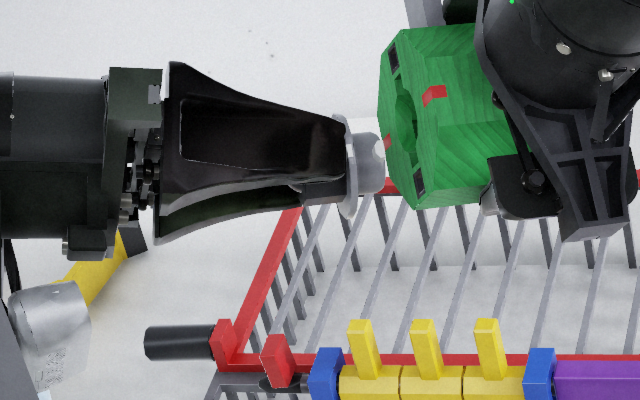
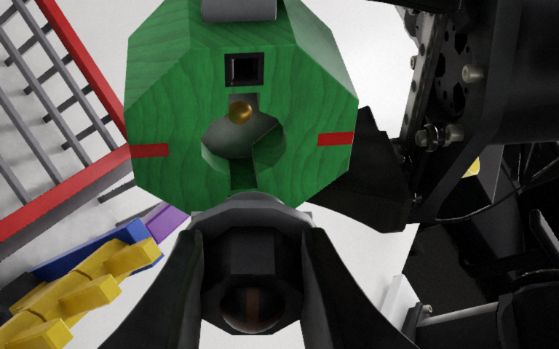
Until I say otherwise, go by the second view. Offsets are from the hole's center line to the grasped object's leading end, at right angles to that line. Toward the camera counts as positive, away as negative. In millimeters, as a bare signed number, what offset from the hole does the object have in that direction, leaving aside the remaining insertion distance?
-15.6
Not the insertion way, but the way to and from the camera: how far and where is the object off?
15.6 mm too far from the camera
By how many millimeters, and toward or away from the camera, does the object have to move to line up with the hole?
15.6 mm toward the camera.
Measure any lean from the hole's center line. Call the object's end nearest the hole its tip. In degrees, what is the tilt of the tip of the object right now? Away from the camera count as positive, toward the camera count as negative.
+2°
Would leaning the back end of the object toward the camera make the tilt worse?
Yes
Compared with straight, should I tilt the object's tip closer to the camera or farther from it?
Closer to the camera.
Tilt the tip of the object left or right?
Left
